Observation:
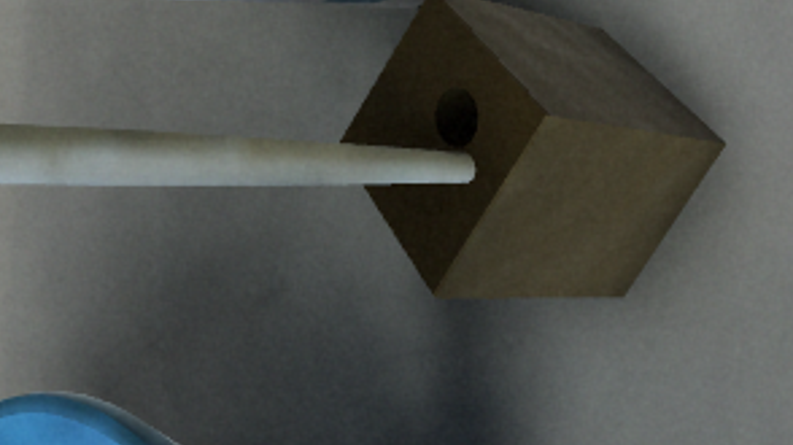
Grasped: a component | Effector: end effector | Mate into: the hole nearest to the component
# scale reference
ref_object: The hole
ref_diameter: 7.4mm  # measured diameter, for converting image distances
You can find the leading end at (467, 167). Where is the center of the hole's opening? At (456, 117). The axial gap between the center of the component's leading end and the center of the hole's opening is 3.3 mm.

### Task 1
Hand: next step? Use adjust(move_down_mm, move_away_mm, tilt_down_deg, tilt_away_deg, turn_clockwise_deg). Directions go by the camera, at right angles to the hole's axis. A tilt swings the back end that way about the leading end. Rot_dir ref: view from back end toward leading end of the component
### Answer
adjust(-5.8, 4.9, -3, -5, 0)
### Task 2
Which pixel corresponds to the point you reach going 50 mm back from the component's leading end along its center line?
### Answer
(107, 156)
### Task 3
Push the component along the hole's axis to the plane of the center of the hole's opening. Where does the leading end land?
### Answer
(484, 169)
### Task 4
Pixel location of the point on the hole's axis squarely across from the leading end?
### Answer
(439, 114)
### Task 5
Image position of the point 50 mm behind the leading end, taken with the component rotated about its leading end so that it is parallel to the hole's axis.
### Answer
(133, 132)
